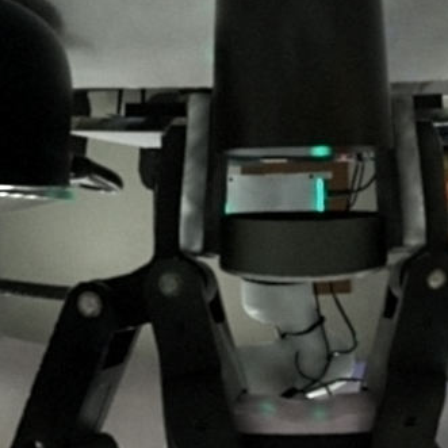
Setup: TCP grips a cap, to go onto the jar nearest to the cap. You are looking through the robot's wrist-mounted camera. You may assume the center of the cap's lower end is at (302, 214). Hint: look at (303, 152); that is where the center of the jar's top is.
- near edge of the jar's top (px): (303, 147)
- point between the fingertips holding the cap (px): (300, 97)
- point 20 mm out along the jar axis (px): (305, 241)
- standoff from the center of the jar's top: 15 mm
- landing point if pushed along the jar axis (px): (301, 154)
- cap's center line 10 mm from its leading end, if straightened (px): (303, 255)
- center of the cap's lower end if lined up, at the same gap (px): (304, 218)

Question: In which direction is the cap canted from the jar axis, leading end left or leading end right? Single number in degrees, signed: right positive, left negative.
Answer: 0.6

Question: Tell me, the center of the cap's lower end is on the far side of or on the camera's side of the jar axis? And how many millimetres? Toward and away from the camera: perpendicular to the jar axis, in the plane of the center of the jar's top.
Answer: Unclear from this view: probably between 3 mm to the far side and 32 mm to the far side. I'd look again from closer, or from another side.

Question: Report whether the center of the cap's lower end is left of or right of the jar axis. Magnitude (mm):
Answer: 0 mm

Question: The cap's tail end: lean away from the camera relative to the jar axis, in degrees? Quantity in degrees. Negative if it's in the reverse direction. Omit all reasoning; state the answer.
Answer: -1.2
